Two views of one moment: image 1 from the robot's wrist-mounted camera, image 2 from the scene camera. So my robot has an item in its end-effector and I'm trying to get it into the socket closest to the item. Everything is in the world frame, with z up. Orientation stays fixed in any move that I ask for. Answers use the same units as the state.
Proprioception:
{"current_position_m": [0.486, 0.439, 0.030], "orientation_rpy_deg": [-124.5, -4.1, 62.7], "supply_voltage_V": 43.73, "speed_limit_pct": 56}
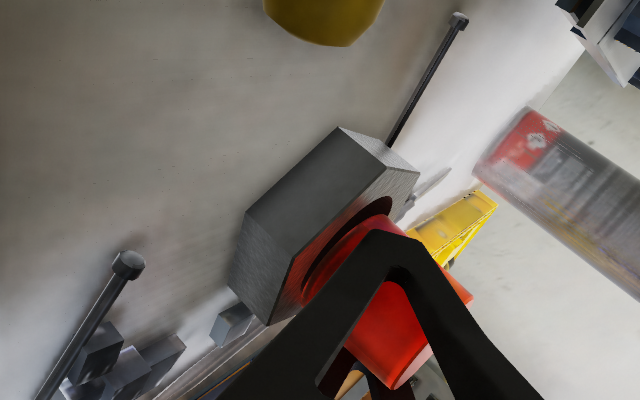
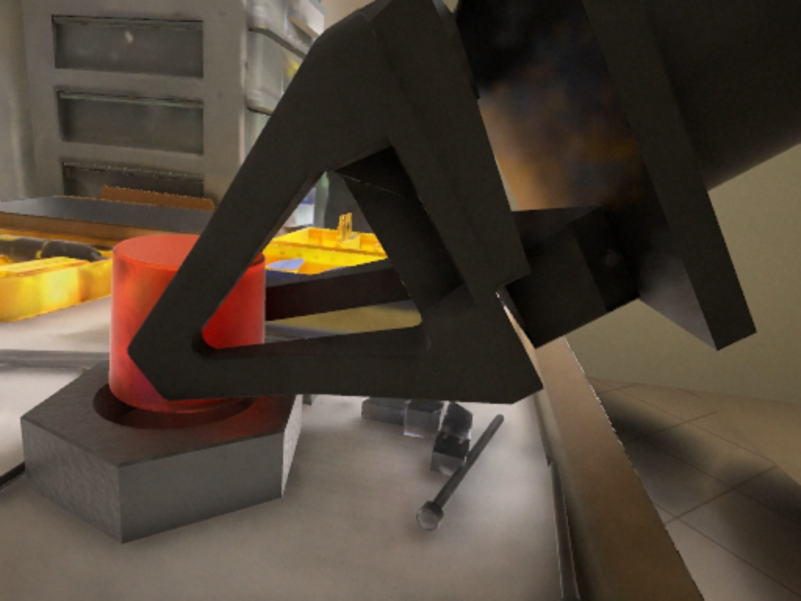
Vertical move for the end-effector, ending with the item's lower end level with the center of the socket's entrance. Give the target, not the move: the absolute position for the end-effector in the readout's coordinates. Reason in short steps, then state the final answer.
Now at [0.486, 0.439, 0.030]
Move by [0.000, 0.000, -0.002]
x: 0.486 + 0.000 = 0.486
y: 0.439 + 0.000 = 0.439
z: 0.030 - 0.002 = 0.028
Answer: [0.486, 0.439, 0.028]

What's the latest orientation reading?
[-124.5, -4.1, 62.7]
